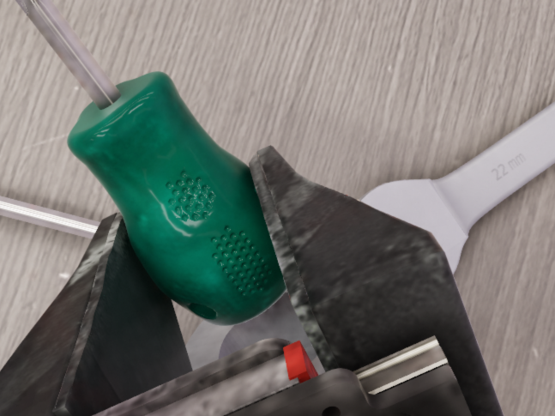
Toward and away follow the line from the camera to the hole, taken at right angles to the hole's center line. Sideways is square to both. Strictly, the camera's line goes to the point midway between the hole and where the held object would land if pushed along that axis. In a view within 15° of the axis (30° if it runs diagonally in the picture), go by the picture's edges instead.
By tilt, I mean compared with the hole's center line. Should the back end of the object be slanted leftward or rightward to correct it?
It should be slanted rightward.
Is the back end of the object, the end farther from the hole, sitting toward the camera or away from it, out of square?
Away from it
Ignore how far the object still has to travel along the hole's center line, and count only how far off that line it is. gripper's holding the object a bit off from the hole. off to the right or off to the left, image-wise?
to the right
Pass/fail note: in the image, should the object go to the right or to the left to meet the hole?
To the left
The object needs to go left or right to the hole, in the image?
Left
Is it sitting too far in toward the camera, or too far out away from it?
Too far in toward the camera
